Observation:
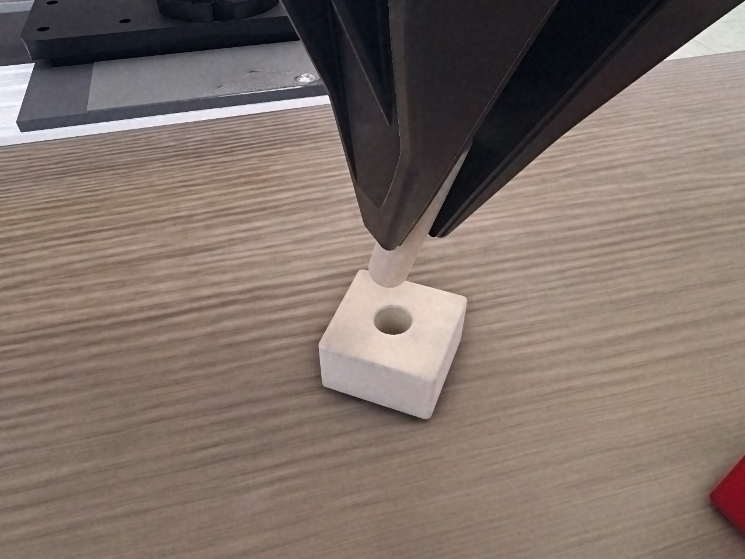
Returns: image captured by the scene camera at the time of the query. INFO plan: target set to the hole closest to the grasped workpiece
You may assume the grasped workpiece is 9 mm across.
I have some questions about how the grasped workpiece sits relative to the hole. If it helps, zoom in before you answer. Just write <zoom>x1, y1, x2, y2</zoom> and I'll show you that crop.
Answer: <zoom>310, 190, 500, 380</zoom>
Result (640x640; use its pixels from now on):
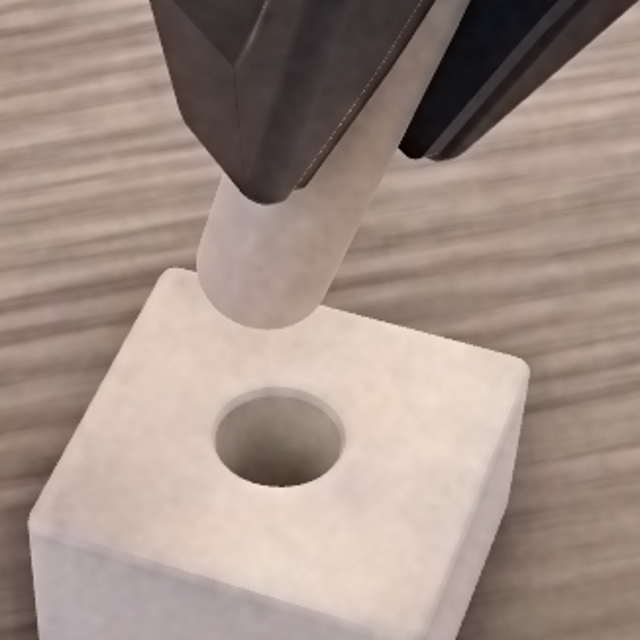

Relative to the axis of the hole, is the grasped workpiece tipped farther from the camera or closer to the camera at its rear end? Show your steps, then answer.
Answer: If it were straight, the grasped workpiece would be seen about 47° from end-on
It's seen about 27° from end-on
Its rear end leans 47 - 27 = 20° closer to the camera, so its lower end points farther from the camera
=> closer

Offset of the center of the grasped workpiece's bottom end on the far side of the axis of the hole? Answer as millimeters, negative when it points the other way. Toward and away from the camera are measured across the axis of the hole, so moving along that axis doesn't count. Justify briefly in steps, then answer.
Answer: Lower end at (261, 270), hole at (278, 433)
Gap along the axis ≈ 17.2 mm
Pushed straight in, it lands at (256, 441)
Its miss has a component of 9.7 px closer to the camera
Scale that way ≈ 10.16 px/mm
Offset = 9.7 / 10.16 = 1.0 mm
=> -1.0

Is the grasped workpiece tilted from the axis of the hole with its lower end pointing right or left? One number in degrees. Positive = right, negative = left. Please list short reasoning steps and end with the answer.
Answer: Lower end at (261, 270)
10 mm back along its center line: (289, 202)
If it were straight, that would be at (265, 155)
The difference has a component of 26.2 px right
At about 15.95 px/mm, that's 26.2 / 15.95 = 1.6 mm
Its rear end leans asin(1.6 / 10) = 9° that way, so its lower end points left
=> -9

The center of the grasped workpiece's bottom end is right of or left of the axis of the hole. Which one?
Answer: left

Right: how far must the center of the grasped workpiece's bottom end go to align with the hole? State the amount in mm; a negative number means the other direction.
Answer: 1.6
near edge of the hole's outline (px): (276, 482)
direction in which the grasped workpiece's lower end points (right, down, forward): [-0.15, 0.41, 0.90]
